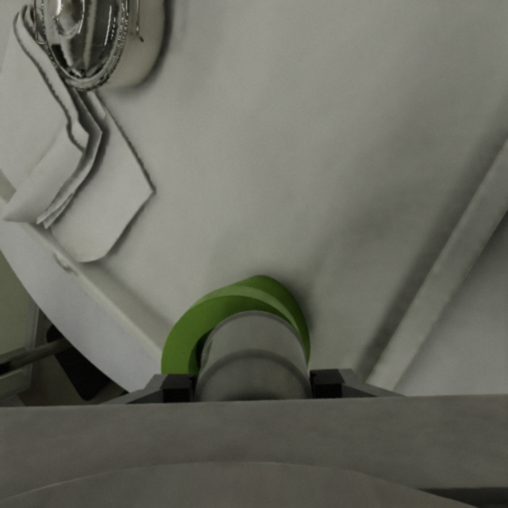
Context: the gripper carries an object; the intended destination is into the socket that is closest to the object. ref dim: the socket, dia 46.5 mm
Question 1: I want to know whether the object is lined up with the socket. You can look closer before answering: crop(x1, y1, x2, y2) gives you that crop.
crop(180, 240, 390, 450)
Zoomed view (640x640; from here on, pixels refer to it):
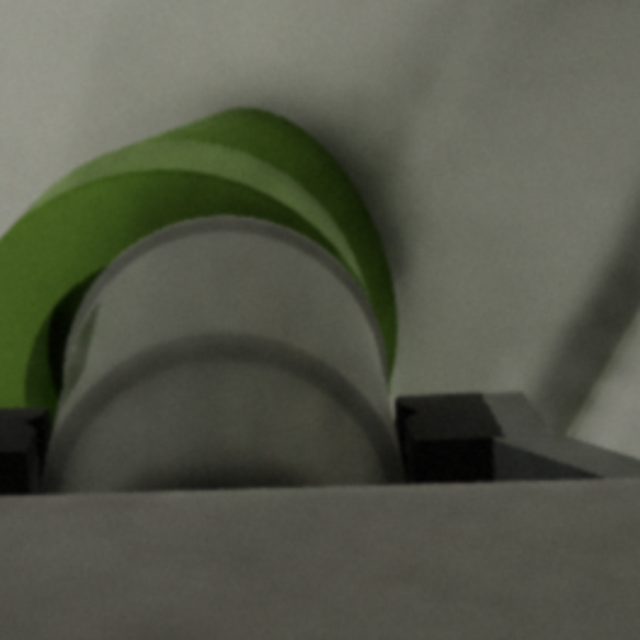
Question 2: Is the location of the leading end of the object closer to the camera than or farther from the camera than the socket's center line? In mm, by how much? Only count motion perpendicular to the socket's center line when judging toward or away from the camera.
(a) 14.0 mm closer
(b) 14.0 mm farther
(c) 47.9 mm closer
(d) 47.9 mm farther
a
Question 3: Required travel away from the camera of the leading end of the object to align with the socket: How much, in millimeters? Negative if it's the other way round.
14.0
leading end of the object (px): [225, 373]
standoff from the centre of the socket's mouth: 29.5 mm
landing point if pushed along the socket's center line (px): [229, 318]
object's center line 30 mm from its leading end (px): [224, 448]
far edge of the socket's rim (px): [145, 527]
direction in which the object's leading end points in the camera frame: [0.01, -0.05, 1.00]
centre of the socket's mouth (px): [164, 392]
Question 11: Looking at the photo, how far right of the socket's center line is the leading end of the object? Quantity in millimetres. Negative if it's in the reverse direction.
8.9
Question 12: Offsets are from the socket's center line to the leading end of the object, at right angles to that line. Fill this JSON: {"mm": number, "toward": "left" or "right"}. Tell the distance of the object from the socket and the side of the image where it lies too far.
{"mm": 8.9, "toward": "right"}
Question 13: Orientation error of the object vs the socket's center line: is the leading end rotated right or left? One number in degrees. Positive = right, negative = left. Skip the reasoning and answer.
-1
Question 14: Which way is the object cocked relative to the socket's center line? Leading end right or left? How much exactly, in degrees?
left, 1°
